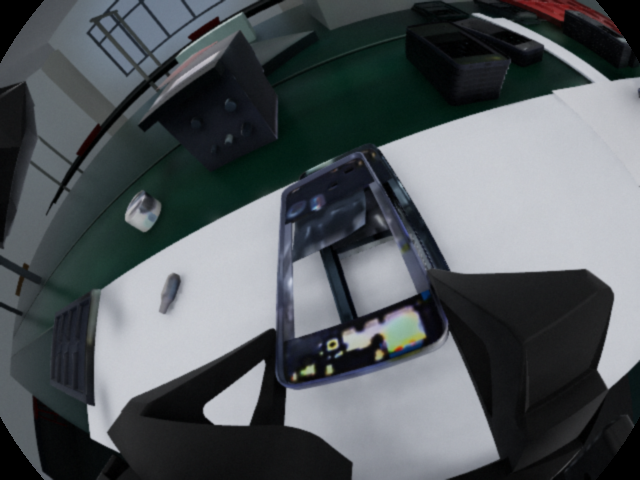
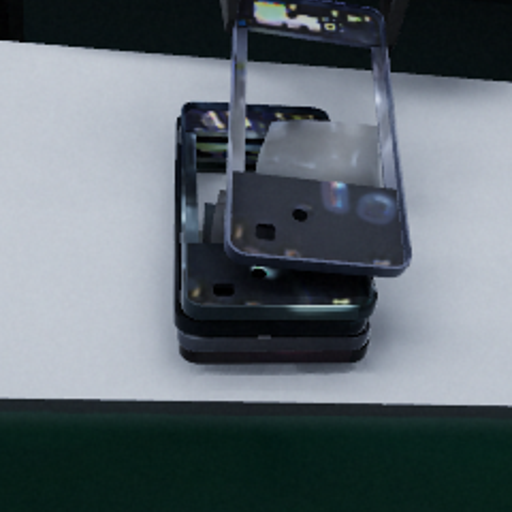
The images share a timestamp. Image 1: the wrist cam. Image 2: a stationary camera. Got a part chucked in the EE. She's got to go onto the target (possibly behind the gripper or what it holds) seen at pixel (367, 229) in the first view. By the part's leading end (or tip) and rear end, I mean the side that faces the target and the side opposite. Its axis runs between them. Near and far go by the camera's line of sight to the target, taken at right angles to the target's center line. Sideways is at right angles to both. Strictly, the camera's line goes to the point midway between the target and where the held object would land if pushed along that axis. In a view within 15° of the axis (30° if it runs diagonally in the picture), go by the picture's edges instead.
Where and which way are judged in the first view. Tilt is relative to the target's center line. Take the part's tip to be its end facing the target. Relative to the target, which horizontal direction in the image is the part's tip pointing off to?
Right

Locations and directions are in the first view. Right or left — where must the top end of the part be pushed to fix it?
It must be pushed to the right.

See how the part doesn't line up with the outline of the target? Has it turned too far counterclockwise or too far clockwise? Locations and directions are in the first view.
clockwise

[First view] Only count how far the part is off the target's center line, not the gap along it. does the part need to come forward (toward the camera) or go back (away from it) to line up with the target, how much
back, 13 mm

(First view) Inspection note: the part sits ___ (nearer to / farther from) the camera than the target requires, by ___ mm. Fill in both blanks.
Nearer to, 13 mm

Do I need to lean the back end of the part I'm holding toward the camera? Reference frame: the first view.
Yes.

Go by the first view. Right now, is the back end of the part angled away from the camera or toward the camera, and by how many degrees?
Away from the camera, 18 degrees

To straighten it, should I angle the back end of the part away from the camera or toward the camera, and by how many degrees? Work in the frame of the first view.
Toward the camera, 18 degrees

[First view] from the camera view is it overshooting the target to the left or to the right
to the left

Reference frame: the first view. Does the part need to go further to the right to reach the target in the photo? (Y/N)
Y

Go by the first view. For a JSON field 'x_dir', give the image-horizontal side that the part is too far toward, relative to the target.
left
